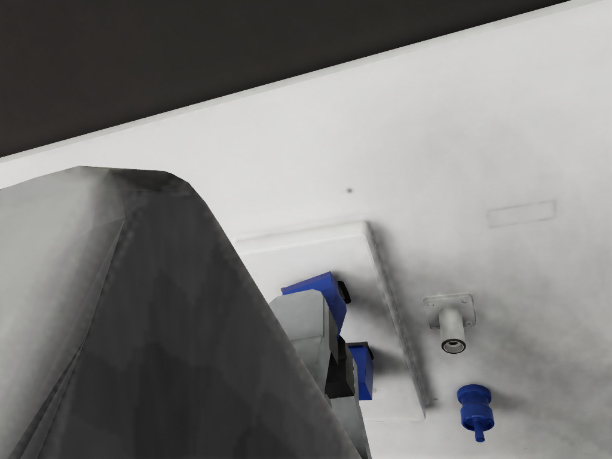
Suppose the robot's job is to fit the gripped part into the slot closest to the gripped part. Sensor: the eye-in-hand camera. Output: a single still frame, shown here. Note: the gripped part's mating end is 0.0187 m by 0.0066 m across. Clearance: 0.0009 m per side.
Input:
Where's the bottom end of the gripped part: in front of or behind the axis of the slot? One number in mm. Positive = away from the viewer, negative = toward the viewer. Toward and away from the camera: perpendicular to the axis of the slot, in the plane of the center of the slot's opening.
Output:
-8
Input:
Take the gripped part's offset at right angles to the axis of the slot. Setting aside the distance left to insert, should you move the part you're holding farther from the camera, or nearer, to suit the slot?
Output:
Farther
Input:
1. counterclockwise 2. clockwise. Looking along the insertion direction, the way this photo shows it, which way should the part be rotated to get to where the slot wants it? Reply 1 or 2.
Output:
2
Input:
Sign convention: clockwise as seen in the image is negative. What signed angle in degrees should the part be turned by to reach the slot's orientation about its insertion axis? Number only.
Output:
-7
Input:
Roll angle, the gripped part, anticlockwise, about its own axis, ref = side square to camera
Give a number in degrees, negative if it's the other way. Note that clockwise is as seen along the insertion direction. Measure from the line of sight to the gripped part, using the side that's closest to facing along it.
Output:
23
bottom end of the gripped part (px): (309, 285)
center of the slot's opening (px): (316, 295)
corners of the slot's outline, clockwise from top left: (286, 290), (339, 284), (346, 300), (294, 306)
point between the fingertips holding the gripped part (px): (315, 325)
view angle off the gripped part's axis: 47°
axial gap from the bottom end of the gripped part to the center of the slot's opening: 3 mm
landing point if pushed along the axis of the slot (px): (311, 279)
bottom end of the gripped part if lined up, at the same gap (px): (315, 301)
